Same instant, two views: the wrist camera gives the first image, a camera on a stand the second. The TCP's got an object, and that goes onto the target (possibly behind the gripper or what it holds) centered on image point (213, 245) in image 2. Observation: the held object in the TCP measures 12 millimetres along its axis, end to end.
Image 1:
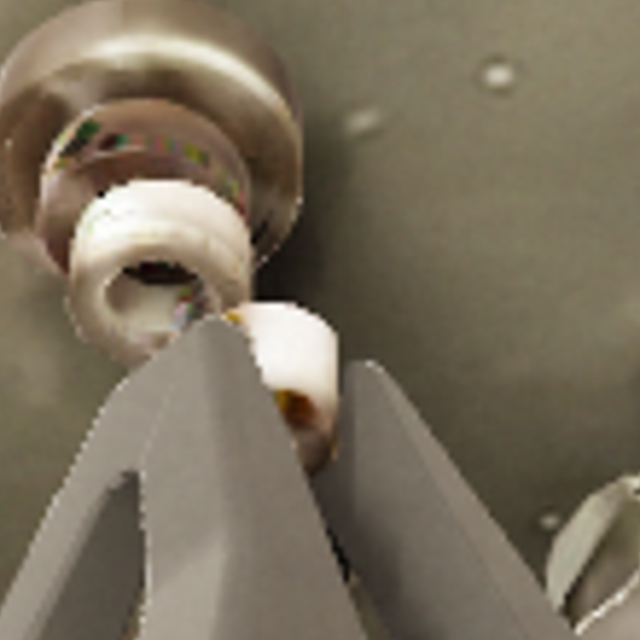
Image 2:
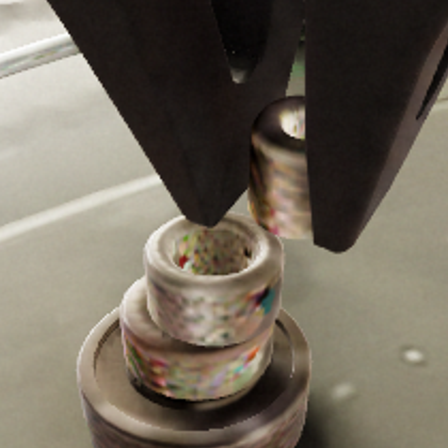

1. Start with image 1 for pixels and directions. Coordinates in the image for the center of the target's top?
(157, 311)

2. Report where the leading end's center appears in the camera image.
(270, 338)

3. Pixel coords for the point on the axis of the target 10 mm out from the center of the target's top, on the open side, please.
(151, 390)

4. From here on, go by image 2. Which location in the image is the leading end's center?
(297, 208)

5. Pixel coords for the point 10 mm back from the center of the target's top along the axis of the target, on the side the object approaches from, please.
(213, 168)

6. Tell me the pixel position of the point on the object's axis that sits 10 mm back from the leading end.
(303, 139)

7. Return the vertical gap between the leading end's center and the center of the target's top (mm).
3.7 mm

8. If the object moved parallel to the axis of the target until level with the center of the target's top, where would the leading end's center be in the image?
(295, 235)

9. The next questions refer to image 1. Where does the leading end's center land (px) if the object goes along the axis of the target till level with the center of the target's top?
(270, 310)

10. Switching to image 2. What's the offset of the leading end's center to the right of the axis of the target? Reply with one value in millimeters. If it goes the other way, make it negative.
9.2

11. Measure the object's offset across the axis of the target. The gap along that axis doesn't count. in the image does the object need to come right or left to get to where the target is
left

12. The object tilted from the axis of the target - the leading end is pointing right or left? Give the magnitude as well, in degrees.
0°

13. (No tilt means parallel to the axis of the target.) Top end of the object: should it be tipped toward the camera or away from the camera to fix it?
away

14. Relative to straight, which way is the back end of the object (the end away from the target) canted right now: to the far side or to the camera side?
Camera side

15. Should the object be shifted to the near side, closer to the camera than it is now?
Yes

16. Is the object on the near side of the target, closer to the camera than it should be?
No

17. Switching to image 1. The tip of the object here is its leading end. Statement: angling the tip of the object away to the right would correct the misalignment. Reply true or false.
false

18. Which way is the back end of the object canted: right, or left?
It's canted left.

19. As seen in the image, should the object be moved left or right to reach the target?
Left
